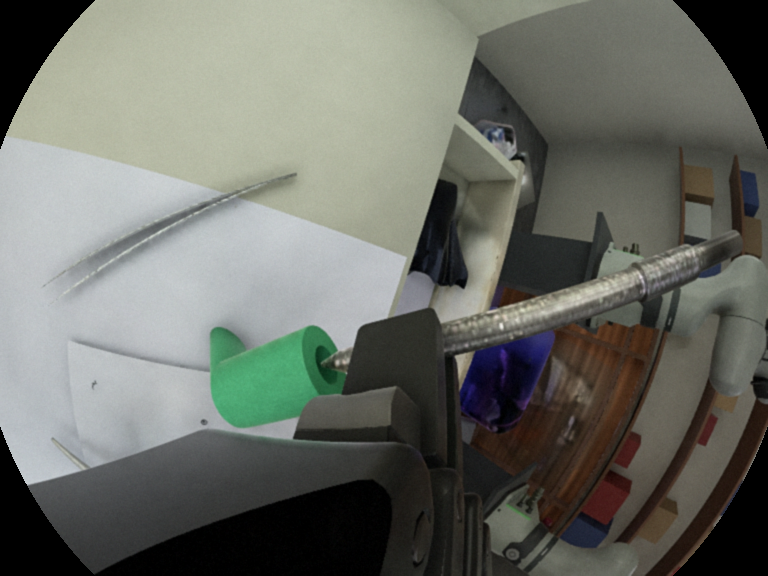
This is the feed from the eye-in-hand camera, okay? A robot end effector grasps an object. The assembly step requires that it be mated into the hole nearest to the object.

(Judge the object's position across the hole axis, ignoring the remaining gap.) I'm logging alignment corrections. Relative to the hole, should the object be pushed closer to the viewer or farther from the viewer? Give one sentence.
It should be pushed farther from the viewer.

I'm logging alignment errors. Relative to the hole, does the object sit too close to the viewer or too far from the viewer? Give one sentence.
It sits too close to the viewer.

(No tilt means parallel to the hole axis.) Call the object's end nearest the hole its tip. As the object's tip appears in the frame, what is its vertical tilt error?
Tip tilted up

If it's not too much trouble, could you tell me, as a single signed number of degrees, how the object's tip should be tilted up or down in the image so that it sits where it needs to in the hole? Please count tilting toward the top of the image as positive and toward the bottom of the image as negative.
-8°

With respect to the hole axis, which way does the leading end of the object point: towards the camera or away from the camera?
away

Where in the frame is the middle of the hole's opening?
[326, 364]

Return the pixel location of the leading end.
[321, 364]

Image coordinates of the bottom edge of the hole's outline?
[334, 384]

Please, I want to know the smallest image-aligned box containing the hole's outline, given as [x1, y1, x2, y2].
[315, 345, 337, 384]

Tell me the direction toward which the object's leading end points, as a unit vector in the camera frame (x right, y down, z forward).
[-0.92, 0.26, 0.31]

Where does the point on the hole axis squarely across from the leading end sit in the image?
[333, 362]

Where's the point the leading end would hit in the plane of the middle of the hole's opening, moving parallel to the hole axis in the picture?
[314, 367]

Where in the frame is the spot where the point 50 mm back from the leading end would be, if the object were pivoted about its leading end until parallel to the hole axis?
[476, 305]
